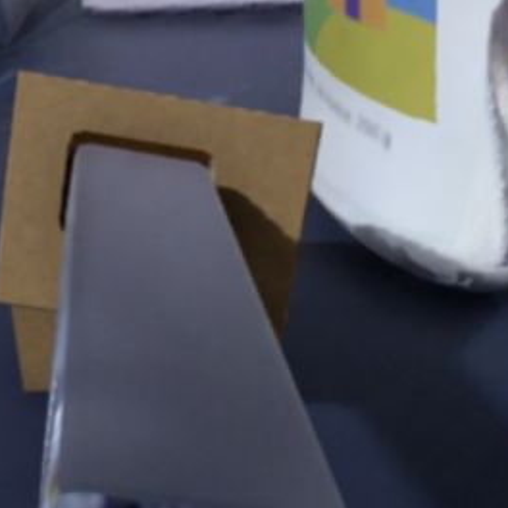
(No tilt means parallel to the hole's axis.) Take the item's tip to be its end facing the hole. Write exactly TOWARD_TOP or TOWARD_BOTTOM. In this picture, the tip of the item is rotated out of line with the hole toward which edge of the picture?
TOWARD_TOP

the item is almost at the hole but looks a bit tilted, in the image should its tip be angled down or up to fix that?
its tip should be angled down.

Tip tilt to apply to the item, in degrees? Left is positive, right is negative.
+1.5°
